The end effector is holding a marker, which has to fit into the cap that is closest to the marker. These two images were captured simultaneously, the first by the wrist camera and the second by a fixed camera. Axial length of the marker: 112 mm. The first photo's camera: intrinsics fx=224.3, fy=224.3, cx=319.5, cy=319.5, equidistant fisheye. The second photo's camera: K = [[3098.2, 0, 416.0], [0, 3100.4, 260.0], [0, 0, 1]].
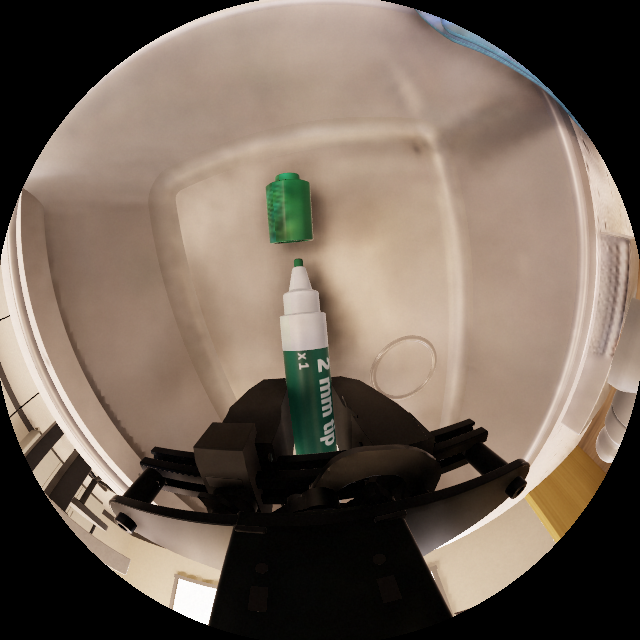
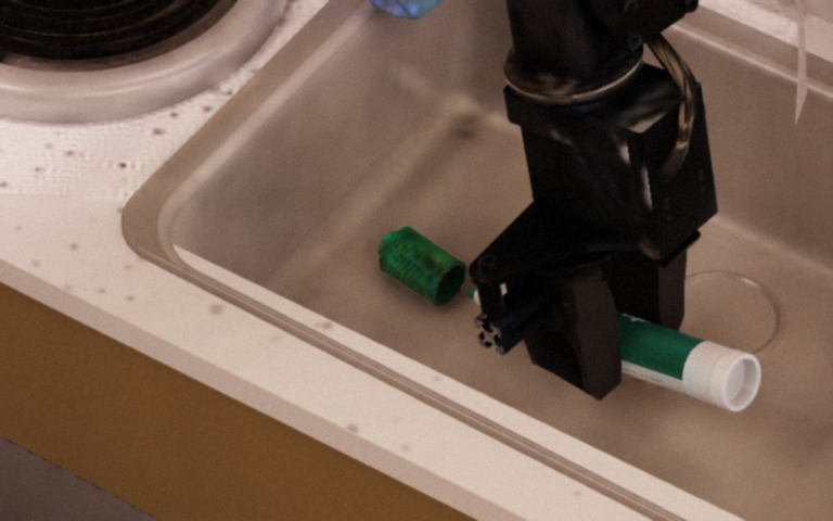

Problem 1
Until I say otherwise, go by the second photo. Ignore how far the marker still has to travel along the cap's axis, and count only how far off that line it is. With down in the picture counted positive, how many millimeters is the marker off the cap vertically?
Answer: -1 mm
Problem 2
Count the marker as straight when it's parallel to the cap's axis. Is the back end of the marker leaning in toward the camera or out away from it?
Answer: toward
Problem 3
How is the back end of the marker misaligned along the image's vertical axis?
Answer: Tilted up
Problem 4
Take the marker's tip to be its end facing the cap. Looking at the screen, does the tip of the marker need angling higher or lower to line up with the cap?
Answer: Higher
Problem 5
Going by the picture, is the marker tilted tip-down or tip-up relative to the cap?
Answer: tip-down
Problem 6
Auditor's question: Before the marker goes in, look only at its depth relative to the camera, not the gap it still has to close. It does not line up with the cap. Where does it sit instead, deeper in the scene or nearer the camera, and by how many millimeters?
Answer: Deeper in the scene, 1 mm
